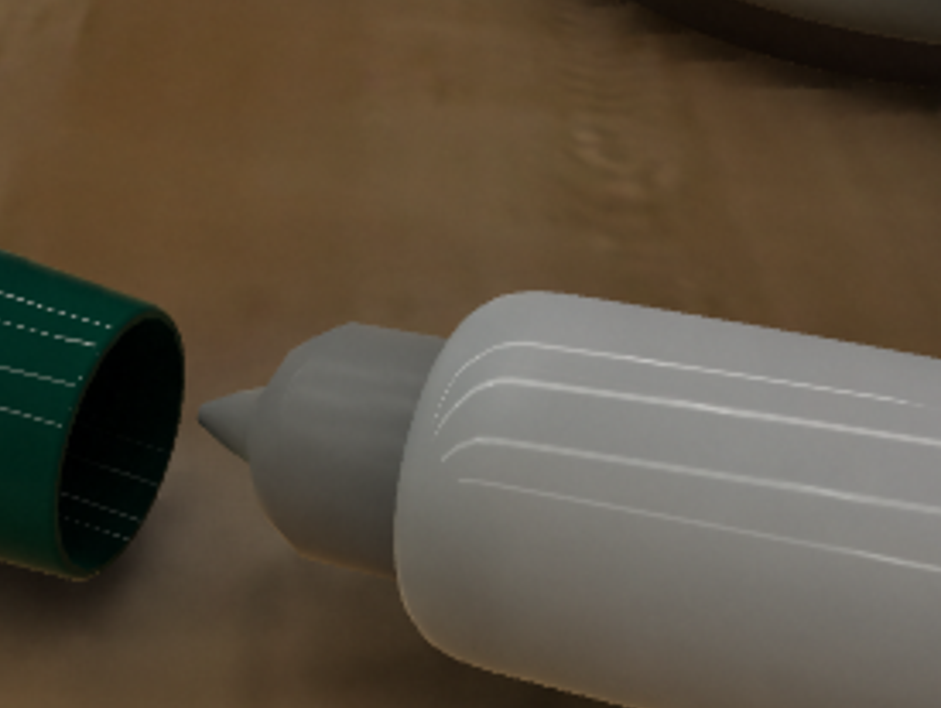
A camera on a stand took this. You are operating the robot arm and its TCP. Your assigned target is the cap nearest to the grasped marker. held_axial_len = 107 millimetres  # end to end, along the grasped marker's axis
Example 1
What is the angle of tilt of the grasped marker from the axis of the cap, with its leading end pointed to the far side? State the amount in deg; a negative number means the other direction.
12.3
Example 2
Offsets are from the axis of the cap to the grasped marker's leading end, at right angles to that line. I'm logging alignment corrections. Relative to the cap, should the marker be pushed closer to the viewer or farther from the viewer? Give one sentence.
It should be pushed farther from the viewer.
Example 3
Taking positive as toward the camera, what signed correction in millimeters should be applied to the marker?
-0.8 mm
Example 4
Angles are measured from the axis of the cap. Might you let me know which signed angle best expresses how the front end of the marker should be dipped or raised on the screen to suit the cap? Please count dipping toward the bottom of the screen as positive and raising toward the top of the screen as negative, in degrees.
-4.0°
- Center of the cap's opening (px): [123, 444]
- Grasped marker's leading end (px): [202, 414]
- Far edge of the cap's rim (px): [168, 456]
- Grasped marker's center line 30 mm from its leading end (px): [777, 535]
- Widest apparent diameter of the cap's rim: 260 px
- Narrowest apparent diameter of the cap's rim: 100 px
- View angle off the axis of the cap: 67.4°
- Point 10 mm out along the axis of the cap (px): [298, 499]
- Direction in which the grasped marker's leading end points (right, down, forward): [-0.85, -0.20, 0.49]
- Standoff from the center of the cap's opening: 4.1 mm
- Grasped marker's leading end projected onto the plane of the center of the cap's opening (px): [132, 393]
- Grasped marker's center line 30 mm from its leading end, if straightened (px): [777, 588]
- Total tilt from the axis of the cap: 12.9°
